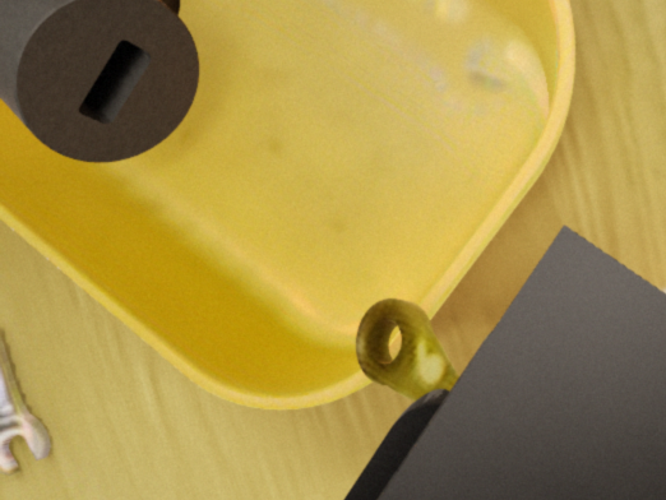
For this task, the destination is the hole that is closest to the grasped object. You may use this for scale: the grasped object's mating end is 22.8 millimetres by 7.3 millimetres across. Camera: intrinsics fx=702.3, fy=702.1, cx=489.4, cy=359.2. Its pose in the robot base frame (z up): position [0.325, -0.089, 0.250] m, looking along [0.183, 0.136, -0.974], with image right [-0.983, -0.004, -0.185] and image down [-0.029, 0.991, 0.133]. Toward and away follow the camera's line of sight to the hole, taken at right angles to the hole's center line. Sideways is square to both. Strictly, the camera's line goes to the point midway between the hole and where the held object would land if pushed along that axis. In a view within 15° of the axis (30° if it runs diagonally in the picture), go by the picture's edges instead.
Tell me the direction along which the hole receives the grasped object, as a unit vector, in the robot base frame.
[0.76, -0.60, -0.25]
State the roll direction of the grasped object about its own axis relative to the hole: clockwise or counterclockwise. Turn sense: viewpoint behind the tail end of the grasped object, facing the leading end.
Counterclockwise
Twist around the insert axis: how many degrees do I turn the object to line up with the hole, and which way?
9°, clockwise
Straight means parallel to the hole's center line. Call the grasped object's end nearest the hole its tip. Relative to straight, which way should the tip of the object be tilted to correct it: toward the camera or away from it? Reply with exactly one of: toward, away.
toward
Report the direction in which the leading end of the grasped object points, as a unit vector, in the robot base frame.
[0.74, -0.49, -0.46]
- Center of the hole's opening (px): (115, 83)
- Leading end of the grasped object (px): (370, 319)
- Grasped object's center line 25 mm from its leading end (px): (424, 372)
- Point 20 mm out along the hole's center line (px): (150, 117)
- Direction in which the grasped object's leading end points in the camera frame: [-0.64, -0.57, 0.52]
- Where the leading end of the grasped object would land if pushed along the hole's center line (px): (124, 77)
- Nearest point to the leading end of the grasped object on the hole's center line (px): (360, 327)
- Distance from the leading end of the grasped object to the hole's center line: 3.4 mm
